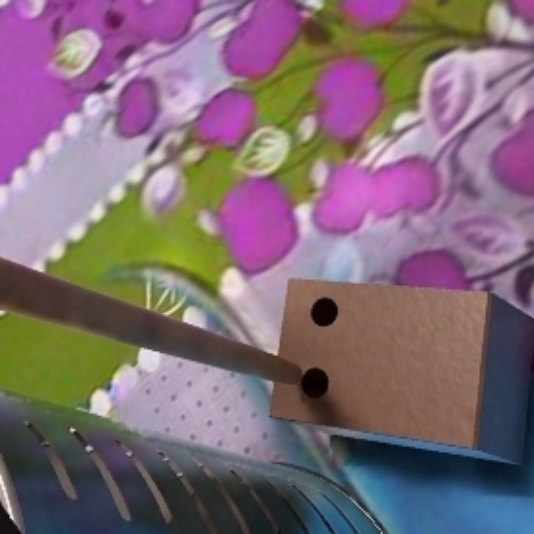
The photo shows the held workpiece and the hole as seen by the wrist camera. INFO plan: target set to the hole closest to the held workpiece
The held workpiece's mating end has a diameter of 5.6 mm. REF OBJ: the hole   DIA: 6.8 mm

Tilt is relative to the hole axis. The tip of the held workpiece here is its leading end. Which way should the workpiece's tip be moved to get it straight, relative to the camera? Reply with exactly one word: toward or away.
toward
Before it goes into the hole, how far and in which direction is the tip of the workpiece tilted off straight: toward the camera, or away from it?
11° away from the camera
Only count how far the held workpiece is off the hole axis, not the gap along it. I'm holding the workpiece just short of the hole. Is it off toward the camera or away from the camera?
It's off away from the camera.
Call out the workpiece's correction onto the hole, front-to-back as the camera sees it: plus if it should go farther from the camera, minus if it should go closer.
-3.3 mm
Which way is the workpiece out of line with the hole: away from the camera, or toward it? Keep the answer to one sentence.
It is out of line away from the camera.
